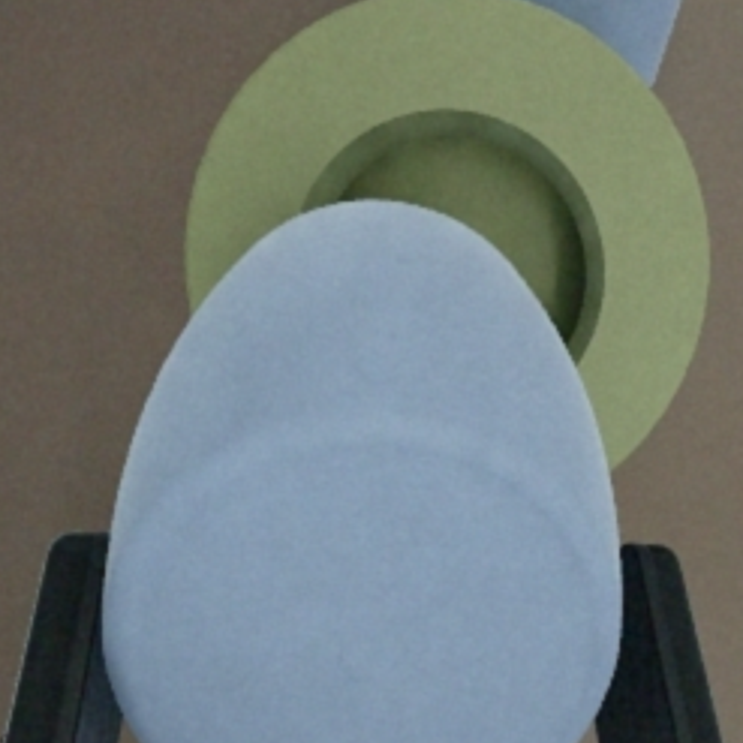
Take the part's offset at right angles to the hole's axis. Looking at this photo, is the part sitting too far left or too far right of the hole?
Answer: It's sitting too far left.
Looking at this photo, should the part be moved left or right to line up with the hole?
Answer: It should be moved right.
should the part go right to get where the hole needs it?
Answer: yes
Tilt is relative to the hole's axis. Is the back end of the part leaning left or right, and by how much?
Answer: Right, 6.3°
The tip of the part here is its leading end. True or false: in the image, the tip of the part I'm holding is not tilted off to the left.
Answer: False
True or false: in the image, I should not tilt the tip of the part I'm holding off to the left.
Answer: True
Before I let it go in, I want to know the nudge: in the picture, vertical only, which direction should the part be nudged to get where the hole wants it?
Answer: Up
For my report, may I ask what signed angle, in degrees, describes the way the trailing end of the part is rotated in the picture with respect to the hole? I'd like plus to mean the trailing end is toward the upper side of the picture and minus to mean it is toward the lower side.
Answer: -8.0°
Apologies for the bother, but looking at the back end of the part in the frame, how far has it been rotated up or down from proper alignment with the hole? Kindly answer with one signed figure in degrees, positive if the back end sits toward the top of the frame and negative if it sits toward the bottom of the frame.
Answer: -8.0°
